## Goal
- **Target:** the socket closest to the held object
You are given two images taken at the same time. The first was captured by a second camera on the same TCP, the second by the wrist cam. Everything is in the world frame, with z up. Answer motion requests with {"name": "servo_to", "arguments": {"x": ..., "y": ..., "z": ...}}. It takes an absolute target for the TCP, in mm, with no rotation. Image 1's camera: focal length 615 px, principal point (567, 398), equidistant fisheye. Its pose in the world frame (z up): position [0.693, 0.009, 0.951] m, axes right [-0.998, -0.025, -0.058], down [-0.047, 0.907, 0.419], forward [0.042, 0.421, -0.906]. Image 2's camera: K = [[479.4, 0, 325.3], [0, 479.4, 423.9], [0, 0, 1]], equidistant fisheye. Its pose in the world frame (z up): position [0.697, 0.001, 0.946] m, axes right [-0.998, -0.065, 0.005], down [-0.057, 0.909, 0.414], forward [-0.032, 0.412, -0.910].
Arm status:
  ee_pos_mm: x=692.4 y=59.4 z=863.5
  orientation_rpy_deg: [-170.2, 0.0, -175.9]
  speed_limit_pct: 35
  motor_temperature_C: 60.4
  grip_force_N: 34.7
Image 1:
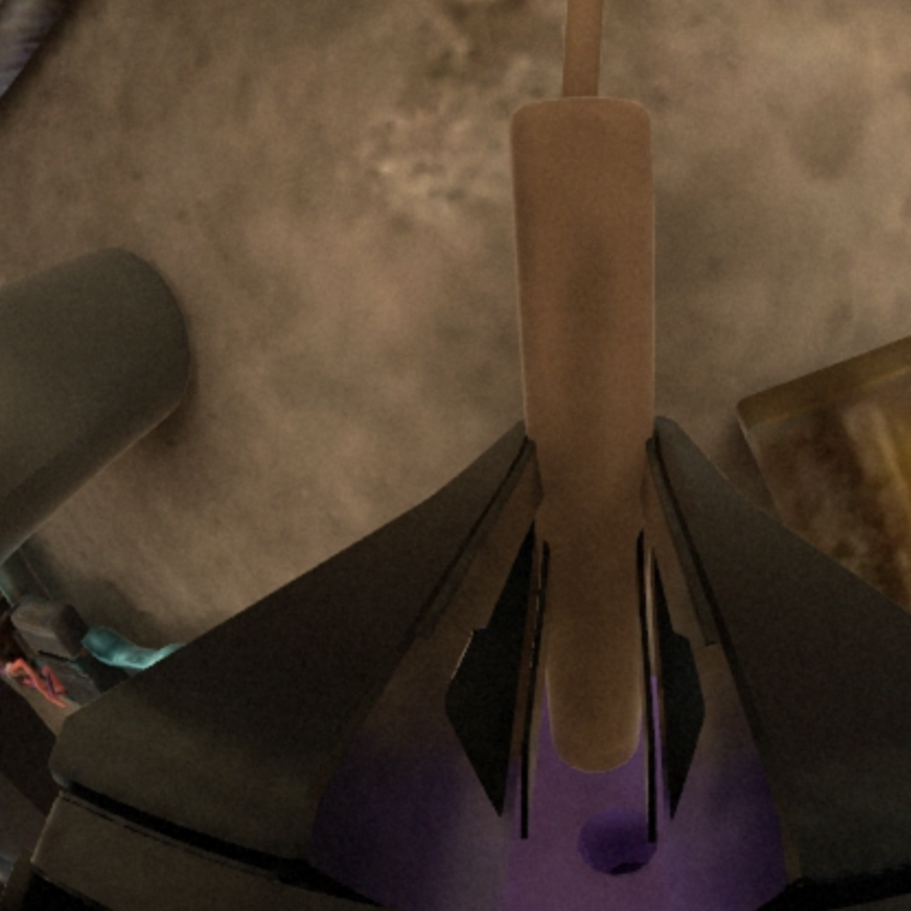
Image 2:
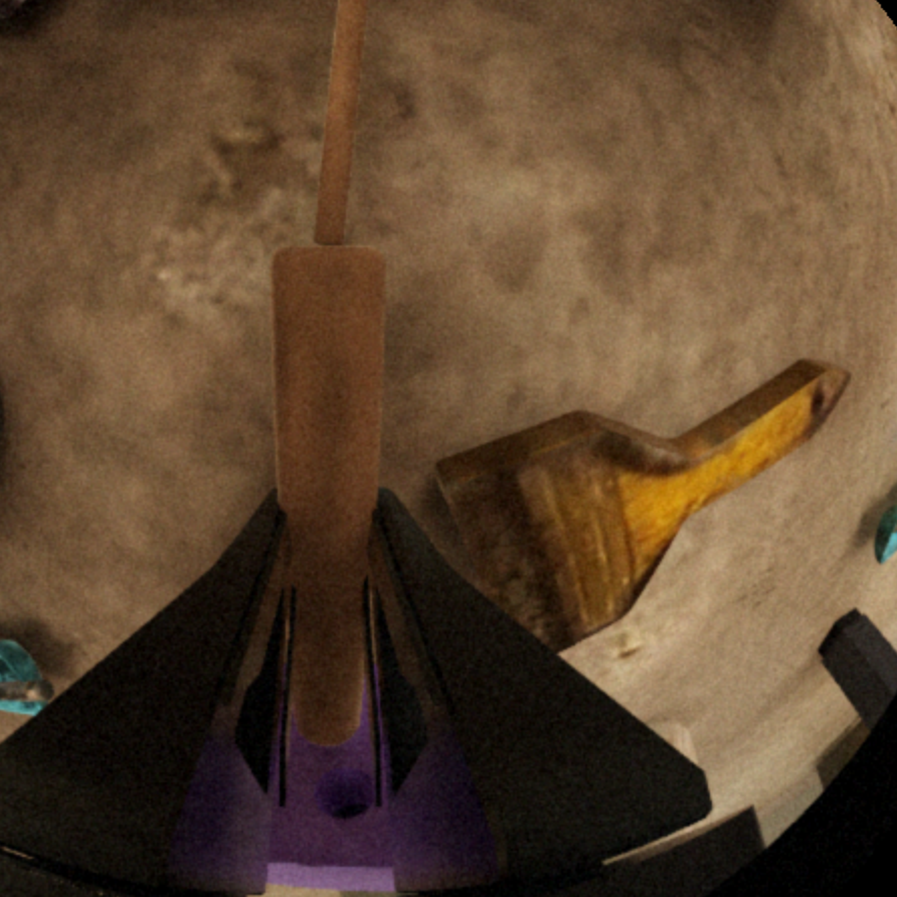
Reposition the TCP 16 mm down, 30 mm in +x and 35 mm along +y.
{"name": "servo_to", "arguments": {"x": 722.4, "y": 94.4, "z": 847.5}}
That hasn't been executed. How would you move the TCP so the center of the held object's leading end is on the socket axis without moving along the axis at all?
{"name": "servo_to", "arguments": {"x": 690.6, "y": 59.1, "z": 874.0}}
